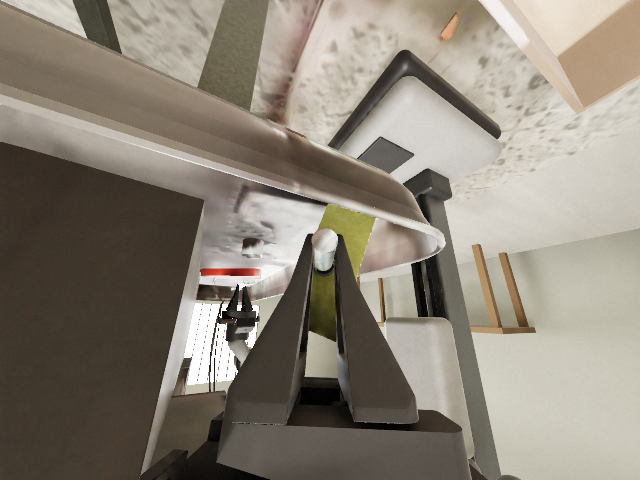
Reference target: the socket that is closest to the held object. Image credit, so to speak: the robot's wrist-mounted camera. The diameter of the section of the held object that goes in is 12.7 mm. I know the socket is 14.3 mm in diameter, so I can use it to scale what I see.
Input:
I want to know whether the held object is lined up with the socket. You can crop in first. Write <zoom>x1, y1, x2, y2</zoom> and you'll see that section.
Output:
<zoom>260, 220, 360, 320</zoom>
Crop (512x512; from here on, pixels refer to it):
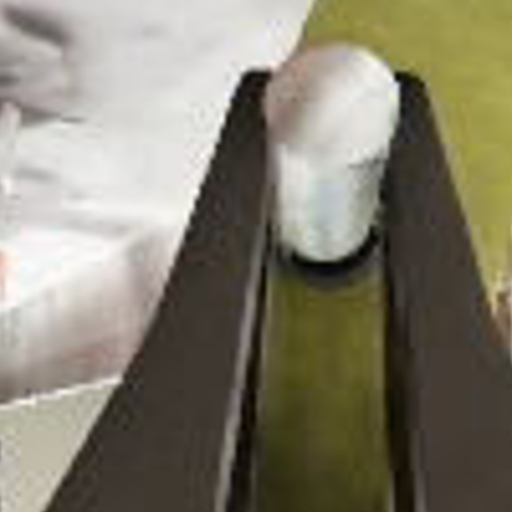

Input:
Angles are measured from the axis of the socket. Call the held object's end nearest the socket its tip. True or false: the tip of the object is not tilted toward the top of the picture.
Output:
True

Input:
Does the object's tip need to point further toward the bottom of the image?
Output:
No

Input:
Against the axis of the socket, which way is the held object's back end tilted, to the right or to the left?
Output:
Right

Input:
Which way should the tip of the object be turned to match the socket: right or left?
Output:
Right

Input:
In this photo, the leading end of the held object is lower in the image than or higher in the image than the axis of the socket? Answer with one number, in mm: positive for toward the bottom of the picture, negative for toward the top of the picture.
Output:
-0.1

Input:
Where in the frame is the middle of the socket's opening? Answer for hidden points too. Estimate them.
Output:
x=327, y=224

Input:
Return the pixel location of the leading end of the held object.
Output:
x=324, y=218

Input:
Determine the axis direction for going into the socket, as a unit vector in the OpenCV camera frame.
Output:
[0.08, 0.34, 0.94]

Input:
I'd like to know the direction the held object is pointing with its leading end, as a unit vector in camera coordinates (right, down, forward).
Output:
[0.00, 0.39, 0.92]

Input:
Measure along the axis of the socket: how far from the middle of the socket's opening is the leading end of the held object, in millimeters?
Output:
Can't tell exactly from nearly end-on: probably 0 to 6 mm. A look from the side would settle it.

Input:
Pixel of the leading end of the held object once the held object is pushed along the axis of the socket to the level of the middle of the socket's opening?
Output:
x=326, y=224

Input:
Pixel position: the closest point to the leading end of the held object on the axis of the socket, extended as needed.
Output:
x=326, y=219

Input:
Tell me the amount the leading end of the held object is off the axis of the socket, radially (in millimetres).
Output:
0.2
